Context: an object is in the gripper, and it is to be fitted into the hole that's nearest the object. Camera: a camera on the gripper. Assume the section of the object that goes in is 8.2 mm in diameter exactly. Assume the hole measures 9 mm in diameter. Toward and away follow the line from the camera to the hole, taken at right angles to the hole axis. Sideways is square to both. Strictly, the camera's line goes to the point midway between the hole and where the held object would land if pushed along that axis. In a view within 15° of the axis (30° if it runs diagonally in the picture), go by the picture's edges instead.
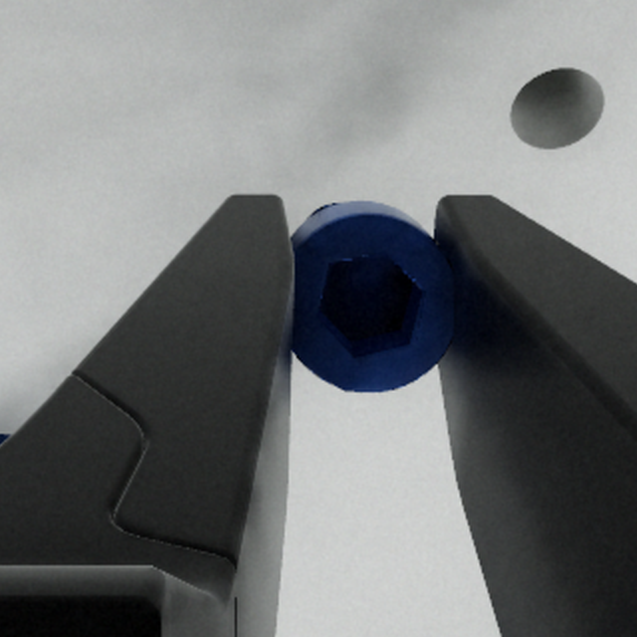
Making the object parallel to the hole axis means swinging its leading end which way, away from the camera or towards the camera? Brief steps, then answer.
If it were straight, the object would be seen about 39° from end-on
It's seen about 9° from end-on
Its tail end leans 39 - 9 = 30° towards the camera, so its leading end points away from the camera
Answer: Towards
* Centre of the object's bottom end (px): (341,246)
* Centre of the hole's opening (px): (557,109)
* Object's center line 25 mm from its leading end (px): (364,294)
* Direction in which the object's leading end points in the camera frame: [0.04, 0.01, 1.00]
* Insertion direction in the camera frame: [-0.09, -0.49, 0.87]
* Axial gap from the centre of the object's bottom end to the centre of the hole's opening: 11.9 mm
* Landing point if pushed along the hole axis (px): (318,171)
